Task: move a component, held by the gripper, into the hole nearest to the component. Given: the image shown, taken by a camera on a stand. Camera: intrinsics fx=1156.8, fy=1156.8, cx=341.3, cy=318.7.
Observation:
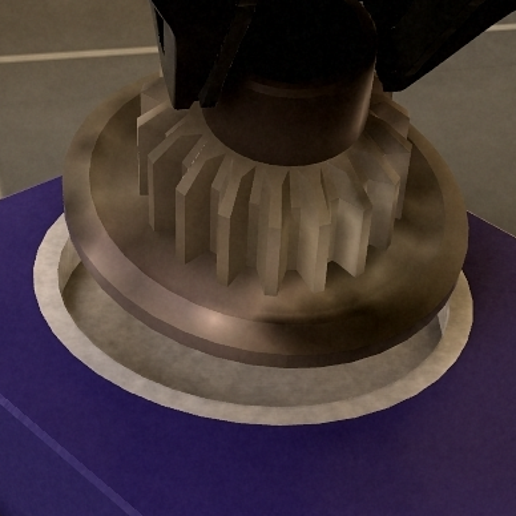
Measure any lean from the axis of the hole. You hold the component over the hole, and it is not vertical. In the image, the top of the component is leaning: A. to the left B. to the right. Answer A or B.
B
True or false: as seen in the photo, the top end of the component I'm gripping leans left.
False
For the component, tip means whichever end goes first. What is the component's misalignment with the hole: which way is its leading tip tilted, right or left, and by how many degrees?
Left, 3 degrees
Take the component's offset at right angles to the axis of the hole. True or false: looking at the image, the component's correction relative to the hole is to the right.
False
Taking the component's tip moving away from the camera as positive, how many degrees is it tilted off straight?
13°
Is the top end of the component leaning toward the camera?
Yes
